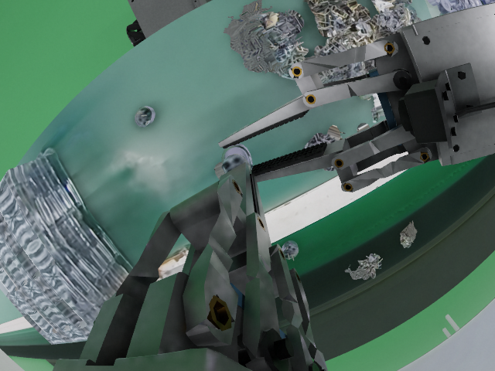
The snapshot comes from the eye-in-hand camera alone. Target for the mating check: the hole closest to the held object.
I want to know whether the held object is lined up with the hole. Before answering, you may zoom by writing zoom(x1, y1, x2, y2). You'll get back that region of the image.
zoom(170, 130, 270, 230)
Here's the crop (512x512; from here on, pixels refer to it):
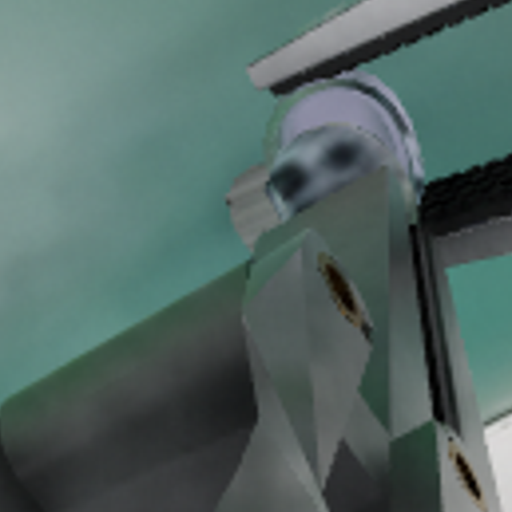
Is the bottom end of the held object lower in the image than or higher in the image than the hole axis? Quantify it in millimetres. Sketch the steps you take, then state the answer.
Leading end at (344, 198), hole at (344, 164)
Gap along the axis ≈ 6.8 mm
Pushed straight in, it lands at (344, 187)
Its miss has a component of 22.2 px down in the image
Scale that way ≈ 6.3 px/mm
Offset = 22.2 / 6.3 = 3.5 mm
Final answer: Lower, 3.5 mm
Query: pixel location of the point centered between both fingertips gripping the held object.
(349, 253)
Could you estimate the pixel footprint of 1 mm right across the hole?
6.5
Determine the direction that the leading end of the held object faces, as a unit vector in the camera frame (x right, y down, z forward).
[-0.03, -0.42, 0.91]
